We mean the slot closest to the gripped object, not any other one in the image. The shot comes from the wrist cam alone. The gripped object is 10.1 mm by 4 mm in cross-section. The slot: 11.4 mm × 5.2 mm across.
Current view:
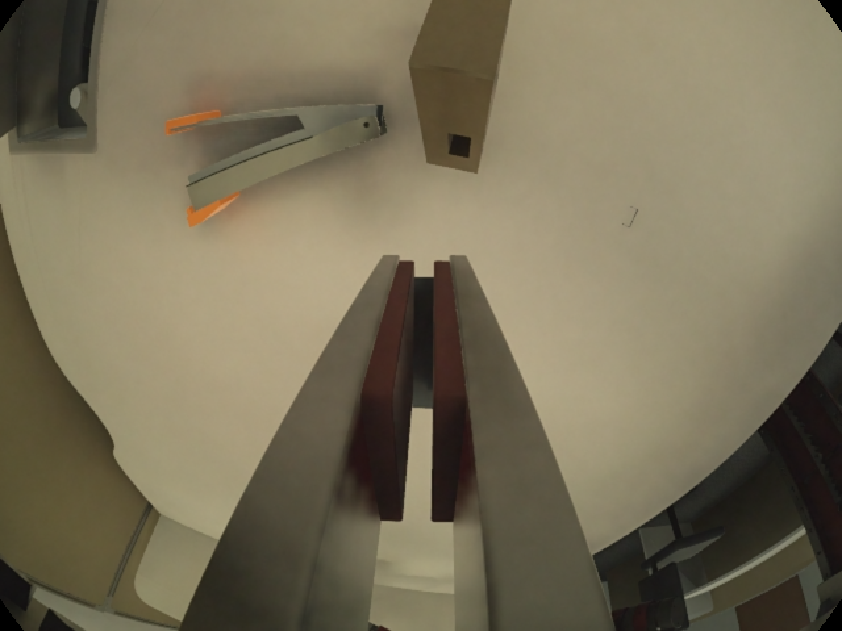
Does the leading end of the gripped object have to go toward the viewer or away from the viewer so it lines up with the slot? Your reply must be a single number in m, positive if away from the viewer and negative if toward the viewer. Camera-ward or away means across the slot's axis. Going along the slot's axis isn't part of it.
+0.0047
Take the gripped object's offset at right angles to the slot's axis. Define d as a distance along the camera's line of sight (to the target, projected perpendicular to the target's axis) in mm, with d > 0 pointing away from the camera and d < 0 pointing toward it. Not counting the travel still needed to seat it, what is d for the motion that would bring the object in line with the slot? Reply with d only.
4.7
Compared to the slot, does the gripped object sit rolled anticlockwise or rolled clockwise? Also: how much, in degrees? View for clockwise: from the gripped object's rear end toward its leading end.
4° anticlockwise
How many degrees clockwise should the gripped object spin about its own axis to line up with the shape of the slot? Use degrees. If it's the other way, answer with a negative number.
+4
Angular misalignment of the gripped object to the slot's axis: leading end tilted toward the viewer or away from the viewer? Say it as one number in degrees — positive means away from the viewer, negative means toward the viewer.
-1
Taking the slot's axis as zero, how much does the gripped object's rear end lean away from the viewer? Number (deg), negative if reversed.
+1
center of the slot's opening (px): (459, 146)
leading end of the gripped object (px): (427, 278)
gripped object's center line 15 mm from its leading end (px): (426, 350)
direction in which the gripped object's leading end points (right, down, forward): [0.01, -1.00, -0.06]
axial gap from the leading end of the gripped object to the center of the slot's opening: 0.0327 m
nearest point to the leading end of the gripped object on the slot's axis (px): (426, 279)
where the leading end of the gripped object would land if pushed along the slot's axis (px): (461, 137)
